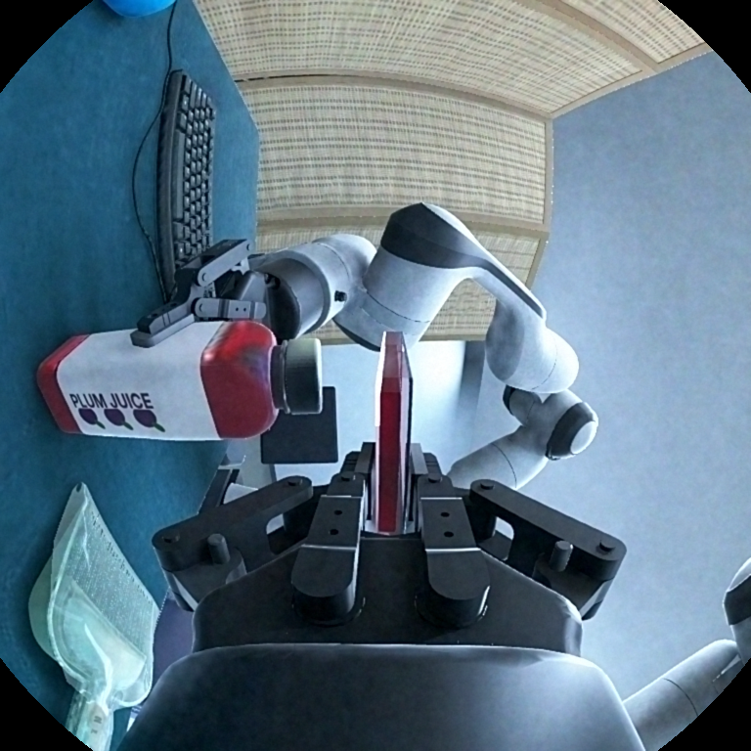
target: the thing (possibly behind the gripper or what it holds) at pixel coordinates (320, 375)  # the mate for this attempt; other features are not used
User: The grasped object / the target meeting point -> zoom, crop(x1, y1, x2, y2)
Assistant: crop(220, 260, 510, 550)
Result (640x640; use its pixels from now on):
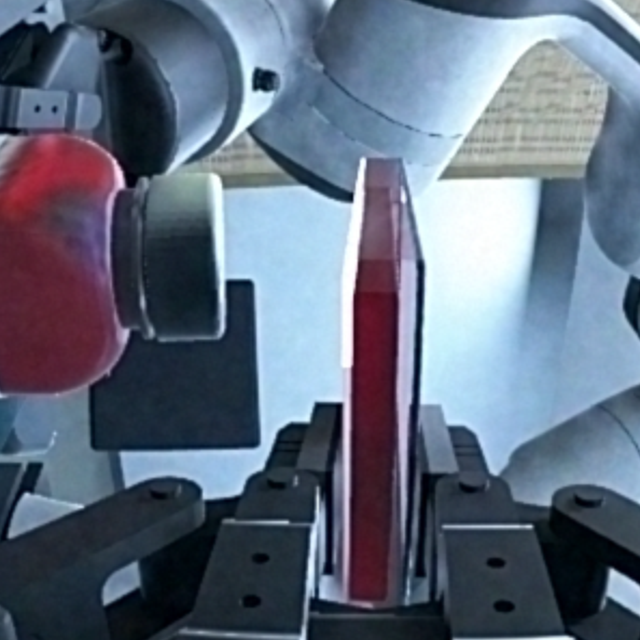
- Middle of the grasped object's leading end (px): [355, 350]
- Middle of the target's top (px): [222, 256]
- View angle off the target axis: 88°
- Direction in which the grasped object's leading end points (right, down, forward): [-1.00, -0.02, 0.05]
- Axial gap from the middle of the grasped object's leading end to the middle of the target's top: 35 mm
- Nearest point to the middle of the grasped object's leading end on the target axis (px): [354, 253]
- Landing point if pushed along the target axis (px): [225, 354]
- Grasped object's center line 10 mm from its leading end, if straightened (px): [391, 348]

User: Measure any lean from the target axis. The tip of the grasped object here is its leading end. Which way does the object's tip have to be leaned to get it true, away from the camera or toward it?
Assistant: Toward

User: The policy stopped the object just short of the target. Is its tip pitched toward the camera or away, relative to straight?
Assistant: Its tip is pitched away from the camera.

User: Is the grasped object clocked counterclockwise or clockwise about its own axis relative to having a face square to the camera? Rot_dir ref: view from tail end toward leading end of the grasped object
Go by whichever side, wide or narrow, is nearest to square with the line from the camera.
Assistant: Counterclockwise

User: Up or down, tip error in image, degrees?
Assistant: Up 3°

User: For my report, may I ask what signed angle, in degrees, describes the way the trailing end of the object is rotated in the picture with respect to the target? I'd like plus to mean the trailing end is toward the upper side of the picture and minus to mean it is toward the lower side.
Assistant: -3°

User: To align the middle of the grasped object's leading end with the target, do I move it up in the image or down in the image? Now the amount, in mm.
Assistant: Up, 26 mm

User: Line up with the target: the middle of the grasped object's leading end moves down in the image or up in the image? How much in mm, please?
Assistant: Up, 26 mm
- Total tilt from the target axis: 11°
